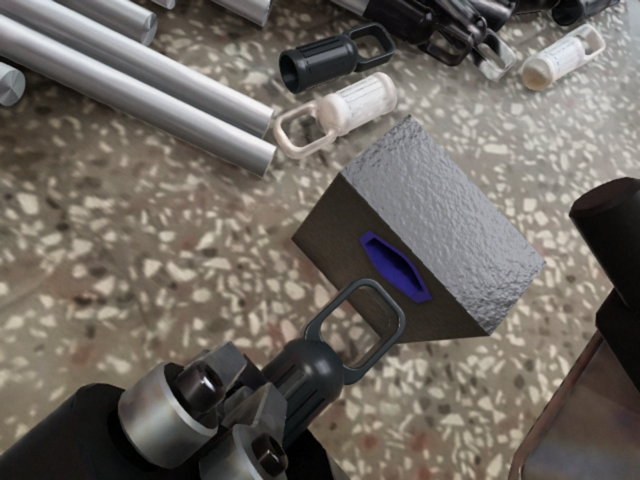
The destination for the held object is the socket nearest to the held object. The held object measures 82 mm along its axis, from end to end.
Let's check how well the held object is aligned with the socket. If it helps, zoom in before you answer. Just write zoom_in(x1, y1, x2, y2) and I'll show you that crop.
zoom_in(260, 210, 530, 480)
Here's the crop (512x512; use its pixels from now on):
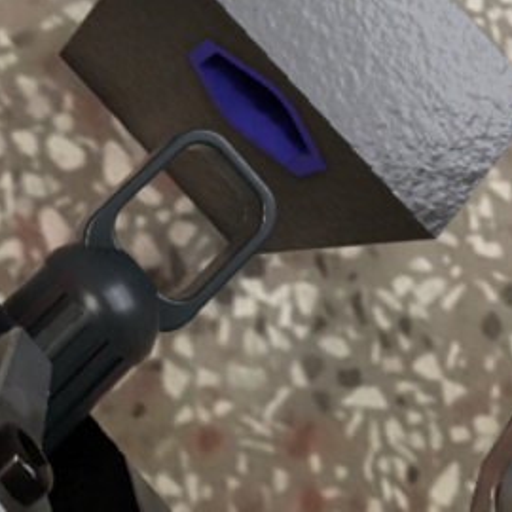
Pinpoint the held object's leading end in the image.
(239,164)
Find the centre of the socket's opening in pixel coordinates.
(254,109)
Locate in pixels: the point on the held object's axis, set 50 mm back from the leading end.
(63,338)
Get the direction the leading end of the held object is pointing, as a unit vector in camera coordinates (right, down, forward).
[0.72, -0.62, 0.30]
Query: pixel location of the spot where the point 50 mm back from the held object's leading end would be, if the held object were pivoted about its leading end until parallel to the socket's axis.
(70,343)
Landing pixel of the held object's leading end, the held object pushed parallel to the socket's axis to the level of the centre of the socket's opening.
(289,112)
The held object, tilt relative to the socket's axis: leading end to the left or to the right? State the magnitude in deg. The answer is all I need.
Right, 2°
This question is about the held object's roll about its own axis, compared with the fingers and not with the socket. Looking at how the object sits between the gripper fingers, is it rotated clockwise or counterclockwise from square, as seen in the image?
Counterclockwise
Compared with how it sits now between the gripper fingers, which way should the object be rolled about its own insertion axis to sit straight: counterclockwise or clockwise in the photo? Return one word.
clockwise
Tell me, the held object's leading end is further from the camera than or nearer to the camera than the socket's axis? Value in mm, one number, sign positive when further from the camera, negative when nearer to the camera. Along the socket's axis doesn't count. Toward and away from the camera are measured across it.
-10.6
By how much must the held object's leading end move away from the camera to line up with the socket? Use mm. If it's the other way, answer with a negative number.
+10.6
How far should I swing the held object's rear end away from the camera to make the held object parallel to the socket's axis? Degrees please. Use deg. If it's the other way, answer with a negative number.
-4
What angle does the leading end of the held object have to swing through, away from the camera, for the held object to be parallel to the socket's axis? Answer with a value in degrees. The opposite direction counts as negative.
+4
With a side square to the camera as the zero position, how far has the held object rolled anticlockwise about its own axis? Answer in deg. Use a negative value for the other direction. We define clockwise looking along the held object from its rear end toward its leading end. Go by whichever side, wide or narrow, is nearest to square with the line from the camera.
-11
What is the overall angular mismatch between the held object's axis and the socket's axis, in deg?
4°
